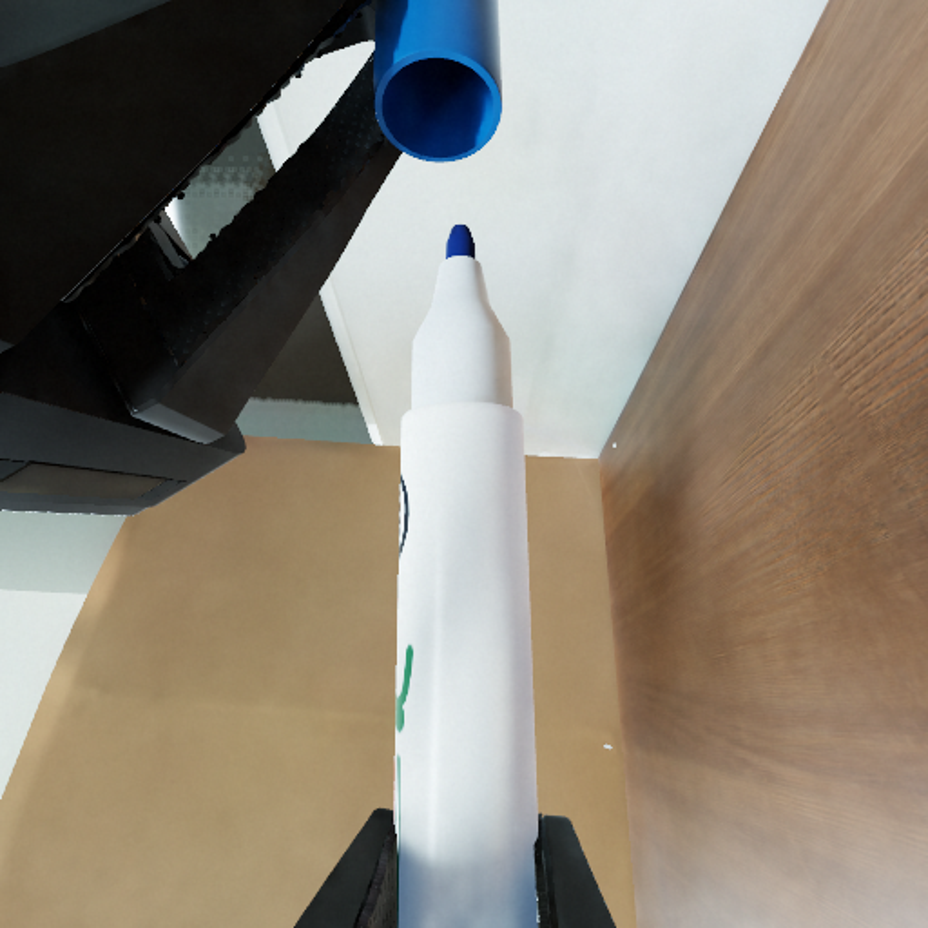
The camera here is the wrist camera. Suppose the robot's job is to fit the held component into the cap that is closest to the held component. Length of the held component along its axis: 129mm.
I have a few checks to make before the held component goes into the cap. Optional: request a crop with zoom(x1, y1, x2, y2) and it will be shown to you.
zoom(220, 0, 700, 480)
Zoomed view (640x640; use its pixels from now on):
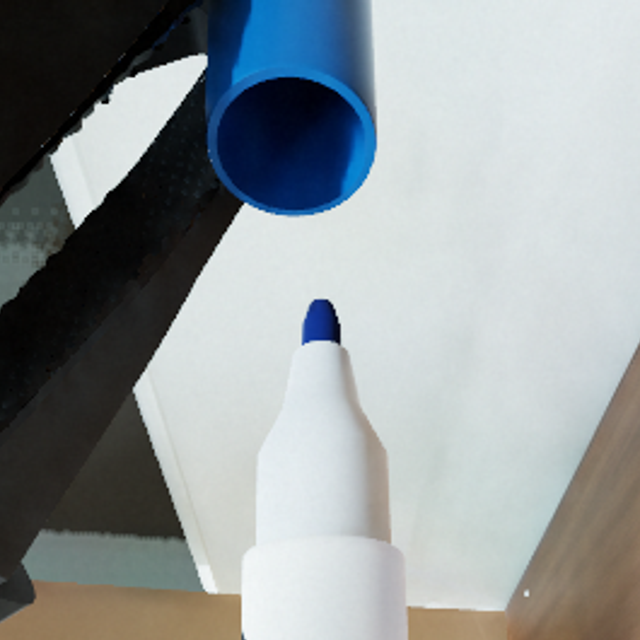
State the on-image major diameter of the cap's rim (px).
150 px
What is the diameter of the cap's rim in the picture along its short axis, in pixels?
131 px
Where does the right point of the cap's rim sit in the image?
[367, 151]
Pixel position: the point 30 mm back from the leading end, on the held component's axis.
[323, 583]
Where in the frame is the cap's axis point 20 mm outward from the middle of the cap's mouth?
[294, 356]
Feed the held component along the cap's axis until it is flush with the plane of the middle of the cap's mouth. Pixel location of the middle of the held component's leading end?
[319, 231]
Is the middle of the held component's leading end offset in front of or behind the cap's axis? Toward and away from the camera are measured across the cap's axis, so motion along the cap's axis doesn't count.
Behind
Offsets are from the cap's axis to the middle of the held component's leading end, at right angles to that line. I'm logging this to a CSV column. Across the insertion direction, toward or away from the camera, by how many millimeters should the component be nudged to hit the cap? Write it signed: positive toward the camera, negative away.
9.6
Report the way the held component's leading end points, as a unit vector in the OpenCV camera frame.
[-0.01, -0.98, 0.17]
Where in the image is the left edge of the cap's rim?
[216, 151]
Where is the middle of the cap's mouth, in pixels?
[292, 151]
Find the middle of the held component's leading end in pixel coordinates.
[321, 300]
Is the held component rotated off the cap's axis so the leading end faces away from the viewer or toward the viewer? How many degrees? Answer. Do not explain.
Away, 1°
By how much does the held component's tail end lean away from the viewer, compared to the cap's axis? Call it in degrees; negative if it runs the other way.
-1
